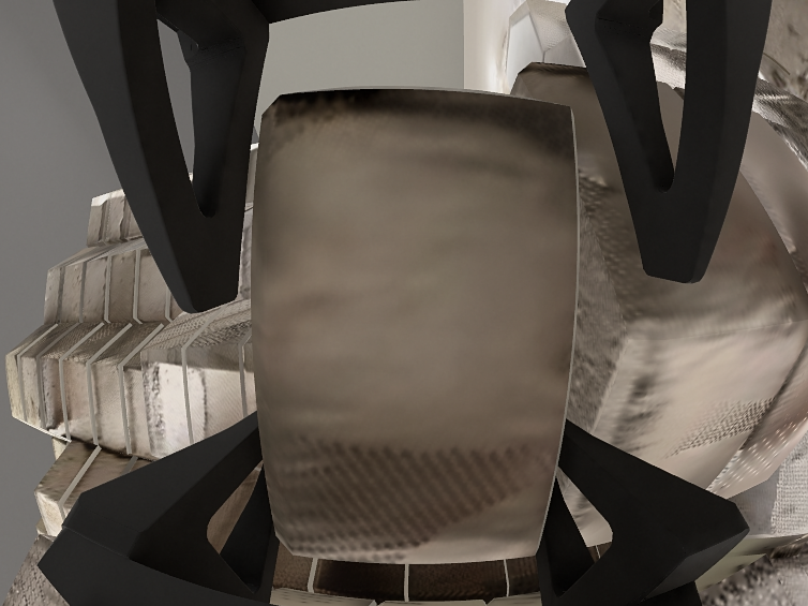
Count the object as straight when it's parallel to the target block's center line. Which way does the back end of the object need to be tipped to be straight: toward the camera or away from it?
The back end needs to be tipped away from the camera.
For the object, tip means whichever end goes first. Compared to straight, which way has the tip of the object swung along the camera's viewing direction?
Away from the camera
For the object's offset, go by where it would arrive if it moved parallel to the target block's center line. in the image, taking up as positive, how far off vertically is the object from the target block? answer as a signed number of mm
+1.2 mm
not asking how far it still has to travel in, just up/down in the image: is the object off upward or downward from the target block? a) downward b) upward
b
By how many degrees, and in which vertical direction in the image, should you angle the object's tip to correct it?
4.3° up
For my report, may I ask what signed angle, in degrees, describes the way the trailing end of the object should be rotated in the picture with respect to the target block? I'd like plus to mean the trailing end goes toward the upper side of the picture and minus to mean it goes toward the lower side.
-4.3°
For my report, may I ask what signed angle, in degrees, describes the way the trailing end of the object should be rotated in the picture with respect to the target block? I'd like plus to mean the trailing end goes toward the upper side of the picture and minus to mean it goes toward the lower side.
-4.3°
